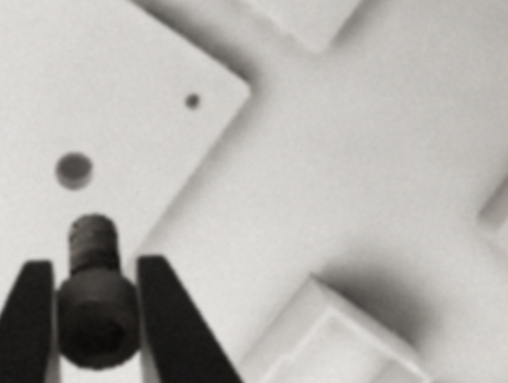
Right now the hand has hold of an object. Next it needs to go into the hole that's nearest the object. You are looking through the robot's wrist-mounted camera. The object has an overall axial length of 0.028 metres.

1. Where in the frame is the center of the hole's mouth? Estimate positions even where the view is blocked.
(74, 171)
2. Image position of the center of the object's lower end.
(92, 232)
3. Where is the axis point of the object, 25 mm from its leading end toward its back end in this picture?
(98, 323)
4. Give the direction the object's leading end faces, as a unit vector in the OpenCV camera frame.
[-0.07, -0.60, 0.80]
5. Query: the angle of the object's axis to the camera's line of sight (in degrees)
31°
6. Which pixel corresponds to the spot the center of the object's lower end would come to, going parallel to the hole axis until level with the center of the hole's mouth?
(87, 154)
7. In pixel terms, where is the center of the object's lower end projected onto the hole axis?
(75, 255)
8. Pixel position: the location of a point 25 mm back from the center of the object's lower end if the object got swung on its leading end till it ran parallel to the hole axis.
(96, 290)
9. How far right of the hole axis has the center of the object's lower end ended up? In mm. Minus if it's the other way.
+3.0
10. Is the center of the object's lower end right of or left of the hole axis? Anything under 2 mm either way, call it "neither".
Right
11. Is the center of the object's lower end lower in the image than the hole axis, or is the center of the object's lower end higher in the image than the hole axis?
Higher
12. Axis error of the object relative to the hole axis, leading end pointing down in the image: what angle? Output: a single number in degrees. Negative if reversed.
-12
